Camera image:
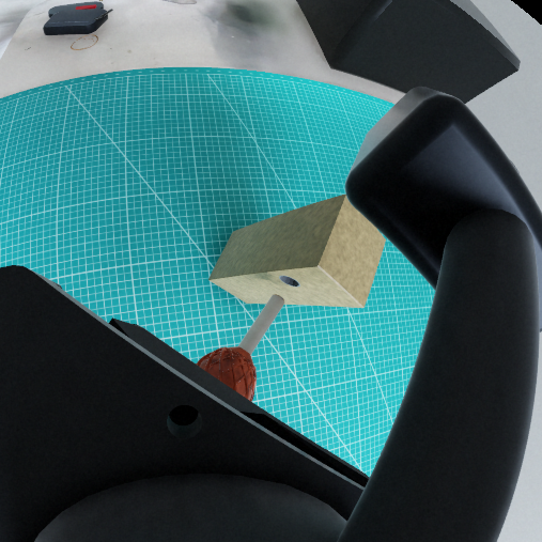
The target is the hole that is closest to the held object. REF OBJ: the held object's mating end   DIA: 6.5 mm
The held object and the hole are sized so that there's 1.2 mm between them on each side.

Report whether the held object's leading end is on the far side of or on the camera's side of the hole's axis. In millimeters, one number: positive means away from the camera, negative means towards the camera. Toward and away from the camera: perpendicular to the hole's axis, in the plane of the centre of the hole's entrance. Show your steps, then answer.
Leading end at [279, 297], hole at [289, 281]
Gap along the axis ≈ 7.7 mm
Pushed straight in, it lands at [286, 282]
Its miss has a component of 2.9 px away from the camera
Scale that way ≈ 0.78 px/mm
Offset = 2.9 / 0.78 = 3.7 mm
Final answer: 3.7
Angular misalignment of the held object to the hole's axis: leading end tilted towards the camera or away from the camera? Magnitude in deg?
2 degrees away
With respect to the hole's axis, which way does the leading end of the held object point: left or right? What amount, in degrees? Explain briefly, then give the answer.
Leading end at [279, 297]
30 mm back along its center line: [242, 353]
If it were straight, that would be at [252, 359]
The difference has a component of 11.3 px left
At about 2.35 px/mm, that's 11.3 / 2.35 = 4.8 mm
Its tail end leans asin(4.8 / 30) = 9° that way, so its leading end points right
Final answer: 9 degrees right
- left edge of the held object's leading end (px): [273, 293]
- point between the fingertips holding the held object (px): [181, 439]
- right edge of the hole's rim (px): [298, 285]
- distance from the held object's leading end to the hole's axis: 3.9 mm
